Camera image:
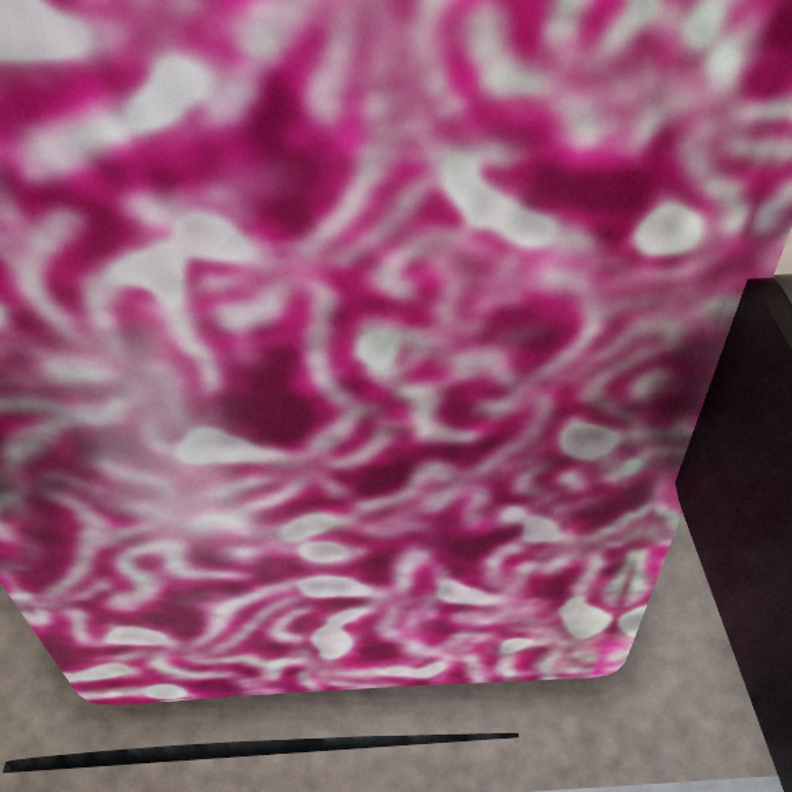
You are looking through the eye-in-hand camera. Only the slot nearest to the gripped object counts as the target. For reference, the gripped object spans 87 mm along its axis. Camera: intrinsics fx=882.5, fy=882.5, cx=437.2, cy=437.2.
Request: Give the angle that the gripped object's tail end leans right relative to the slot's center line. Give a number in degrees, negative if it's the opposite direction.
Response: -1
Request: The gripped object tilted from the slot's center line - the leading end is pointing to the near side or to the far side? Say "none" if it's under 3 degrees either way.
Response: Far side
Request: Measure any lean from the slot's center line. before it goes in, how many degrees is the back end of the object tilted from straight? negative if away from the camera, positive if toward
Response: +5°
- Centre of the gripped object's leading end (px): (358, 689)
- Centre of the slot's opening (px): (267, 747)
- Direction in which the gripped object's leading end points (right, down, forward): [-0.02, 0.66, 0.75]
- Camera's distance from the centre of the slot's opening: 11.1 cm
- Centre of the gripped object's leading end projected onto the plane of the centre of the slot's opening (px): (361, 735)
